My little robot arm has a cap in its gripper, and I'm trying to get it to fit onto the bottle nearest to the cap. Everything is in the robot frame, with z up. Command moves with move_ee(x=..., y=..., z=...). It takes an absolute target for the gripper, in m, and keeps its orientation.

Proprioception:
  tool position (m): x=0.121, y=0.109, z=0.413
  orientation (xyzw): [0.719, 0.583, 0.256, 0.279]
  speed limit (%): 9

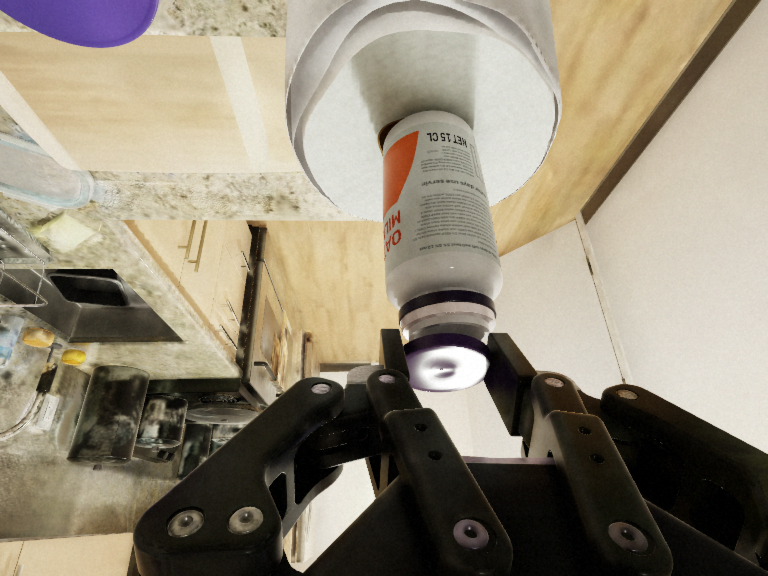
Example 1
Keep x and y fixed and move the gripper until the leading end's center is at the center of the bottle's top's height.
move_ee(x=0.121, y=0.109, z=0.405)
